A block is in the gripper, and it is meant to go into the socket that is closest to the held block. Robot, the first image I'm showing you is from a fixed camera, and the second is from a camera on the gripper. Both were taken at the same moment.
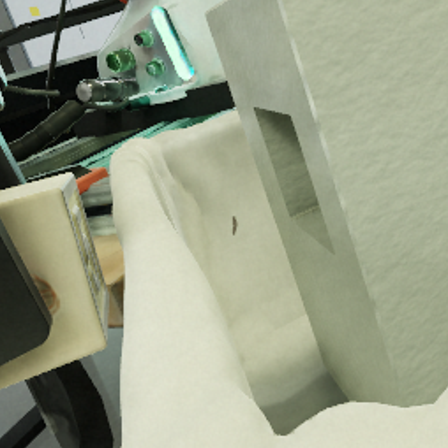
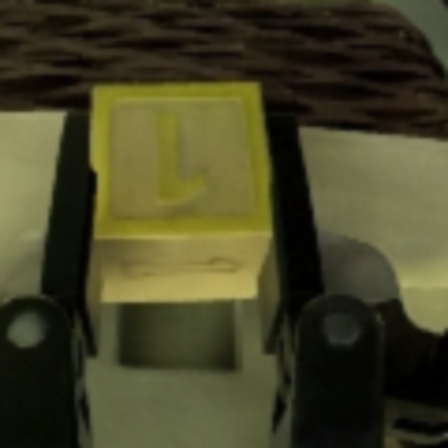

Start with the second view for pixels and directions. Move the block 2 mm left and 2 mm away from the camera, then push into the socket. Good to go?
No. That move goes the wrong way. Swing the block's back end 5 degrees away from the camera, pivoting on its leading end. Roll it 4 degrees clockwise, as seen from its back end. Shift the block 2 mm right and 2 mm away from the camera. Then guide it straight in.
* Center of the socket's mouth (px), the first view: (290, 174)
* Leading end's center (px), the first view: (89, 250)
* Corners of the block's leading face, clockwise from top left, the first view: (73, 171), (110, 297), (108, 349), (60, 187)
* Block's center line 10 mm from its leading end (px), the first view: (31, 268)
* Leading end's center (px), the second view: (176, 232)
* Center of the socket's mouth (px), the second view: (179, 312)
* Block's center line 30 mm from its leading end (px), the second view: (180, 154)
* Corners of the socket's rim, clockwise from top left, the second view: (121, 254), (240, 259), (242, 371), (112, 366)
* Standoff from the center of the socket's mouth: 43 mm
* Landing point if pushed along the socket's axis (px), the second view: (171, 318)
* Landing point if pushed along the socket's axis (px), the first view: (291, 169)
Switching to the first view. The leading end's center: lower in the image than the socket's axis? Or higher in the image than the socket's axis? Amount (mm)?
Higher, 1 mm
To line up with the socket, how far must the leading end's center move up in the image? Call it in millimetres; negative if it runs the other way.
-1
